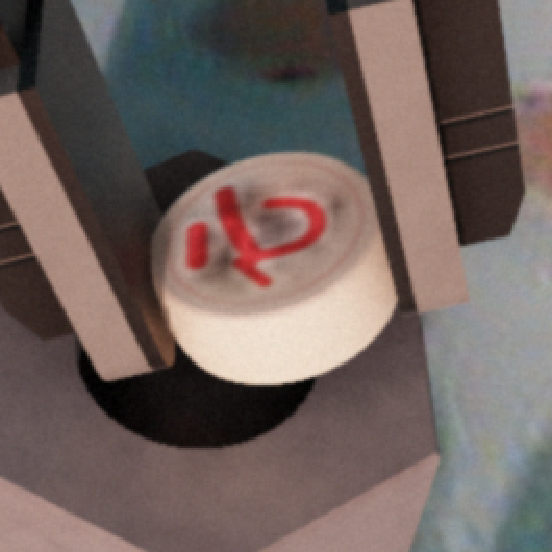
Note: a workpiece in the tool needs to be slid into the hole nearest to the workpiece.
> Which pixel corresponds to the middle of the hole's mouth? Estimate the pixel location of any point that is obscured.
(199, 341)
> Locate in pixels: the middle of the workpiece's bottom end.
(286, 298)
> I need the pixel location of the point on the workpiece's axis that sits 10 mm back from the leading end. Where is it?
(263, 230)
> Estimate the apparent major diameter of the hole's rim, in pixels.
246 px
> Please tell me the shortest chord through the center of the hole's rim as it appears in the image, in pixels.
202 px
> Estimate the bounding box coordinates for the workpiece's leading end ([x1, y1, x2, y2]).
[174, 216, 403, 388]
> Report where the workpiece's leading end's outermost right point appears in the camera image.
(403, 283)
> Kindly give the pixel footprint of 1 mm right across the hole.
9.4
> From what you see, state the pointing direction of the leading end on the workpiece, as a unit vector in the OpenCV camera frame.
[0.24, 0.67, 0.70]
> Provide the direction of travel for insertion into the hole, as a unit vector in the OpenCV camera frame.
[-0.06, 0.58, 0.81]
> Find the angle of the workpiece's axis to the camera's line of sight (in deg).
46°
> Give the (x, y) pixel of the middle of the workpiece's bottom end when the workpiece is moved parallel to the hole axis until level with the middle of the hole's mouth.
(283, 325)
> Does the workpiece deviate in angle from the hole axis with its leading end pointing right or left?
right
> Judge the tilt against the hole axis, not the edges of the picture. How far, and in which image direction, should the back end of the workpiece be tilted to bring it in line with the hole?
18° to the right
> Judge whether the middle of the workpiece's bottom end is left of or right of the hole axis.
right
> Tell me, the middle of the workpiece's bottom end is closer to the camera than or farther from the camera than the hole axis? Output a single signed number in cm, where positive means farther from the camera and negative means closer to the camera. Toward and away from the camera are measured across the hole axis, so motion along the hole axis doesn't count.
0.30
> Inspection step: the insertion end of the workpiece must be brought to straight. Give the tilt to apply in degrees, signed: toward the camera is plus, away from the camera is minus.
-7°
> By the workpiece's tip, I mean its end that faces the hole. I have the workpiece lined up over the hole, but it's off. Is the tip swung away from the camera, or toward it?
Toward the camera.
